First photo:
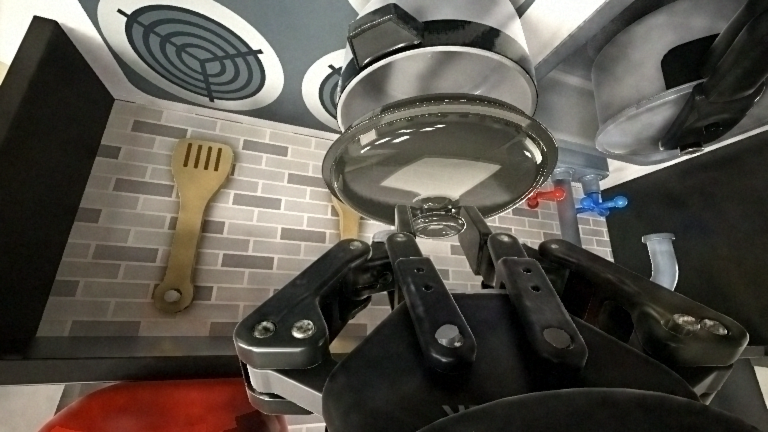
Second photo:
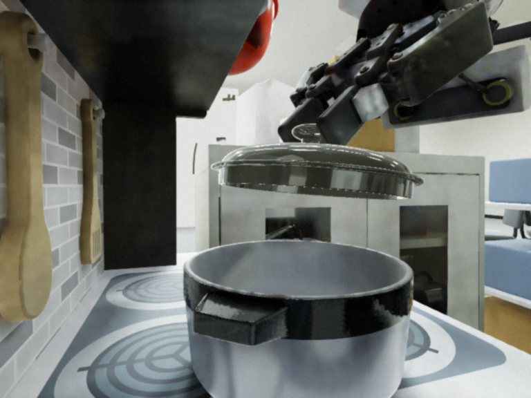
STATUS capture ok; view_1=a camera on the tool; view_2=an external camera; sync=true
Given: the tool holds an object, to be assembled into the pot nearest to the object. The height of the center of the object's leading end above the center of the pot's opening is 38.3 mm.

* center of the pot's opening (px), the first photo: [432, 123]
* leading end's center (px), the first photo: [432, 166]
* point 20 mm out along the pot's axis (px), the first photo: [433, 151]
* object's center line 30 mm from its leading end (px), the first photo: [435, 215]
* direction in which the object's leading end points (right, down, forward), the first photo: [0.01, -0.92, 0.39]
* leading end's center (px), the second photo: [310, 192]
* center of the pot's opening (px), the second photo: [294, 258]
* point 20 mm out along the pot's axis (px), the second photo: [294, 224]
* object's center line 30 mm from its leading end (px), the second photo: [315, 143]
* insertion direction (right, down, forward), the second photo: [0.00, 1.00, 0.04]
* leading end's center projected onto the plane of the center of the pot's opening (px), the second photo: [310, 254]
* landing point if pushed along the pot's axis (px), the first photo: [431, 108]
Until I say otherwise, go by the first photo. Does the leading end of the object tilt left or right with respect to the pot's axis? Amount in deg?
left, 2°
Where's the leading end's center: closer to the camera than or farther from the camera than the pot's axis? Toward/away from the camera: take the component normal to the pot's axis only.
closer
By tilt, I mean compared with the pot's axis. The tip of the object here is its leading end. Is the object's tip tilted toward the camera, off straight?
No.
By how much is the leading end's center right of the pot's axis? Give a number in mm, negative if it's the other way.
-0.4
